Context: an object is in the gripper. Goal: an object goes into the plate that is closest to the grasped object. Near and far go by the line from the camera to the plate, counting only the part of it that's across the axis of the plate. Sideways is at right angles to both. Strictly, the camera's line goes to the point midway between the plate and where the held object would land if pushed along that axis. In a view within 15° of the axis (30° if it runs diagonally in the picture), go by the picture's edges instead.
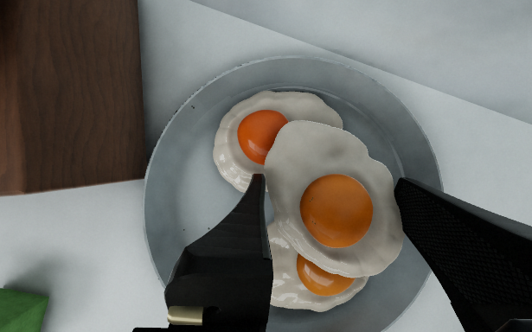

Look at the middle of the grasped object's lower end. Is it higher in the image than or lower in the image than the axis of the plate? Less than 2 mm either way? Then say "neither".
Higher
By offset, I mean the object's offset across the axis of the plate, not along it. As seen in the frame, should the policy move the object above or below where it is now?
Below
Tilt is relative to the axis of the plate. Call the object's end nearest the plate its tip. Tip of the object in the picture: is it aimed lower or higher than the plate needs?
lower
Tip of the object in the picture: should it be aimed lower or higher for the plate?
higher
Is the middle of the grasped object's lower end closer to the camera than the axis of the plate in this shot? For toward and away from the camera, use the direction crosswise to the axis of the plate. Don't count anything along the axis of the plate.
No
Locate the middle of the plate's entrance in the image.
(296, 205)
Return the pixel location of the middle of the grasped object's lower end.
(331, 196)
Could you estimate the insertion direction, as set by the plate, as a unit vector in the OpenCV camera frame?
[-0.03, 0.03, 1.00]
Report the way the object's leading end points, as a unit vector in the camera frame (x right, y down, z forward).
[-0.05, 0.13, 0.99]
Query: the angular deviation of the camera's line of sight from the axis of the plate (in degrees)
17 degrees
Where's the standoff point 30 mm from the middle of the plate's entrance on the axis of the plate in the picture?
(311, 218)
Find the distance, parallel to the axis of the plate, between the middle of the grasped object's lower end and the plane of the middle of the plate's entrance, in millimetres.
5.0 mm
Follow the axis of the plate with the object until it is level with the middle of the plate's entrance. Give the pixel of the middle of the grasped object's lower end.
(328, 194)
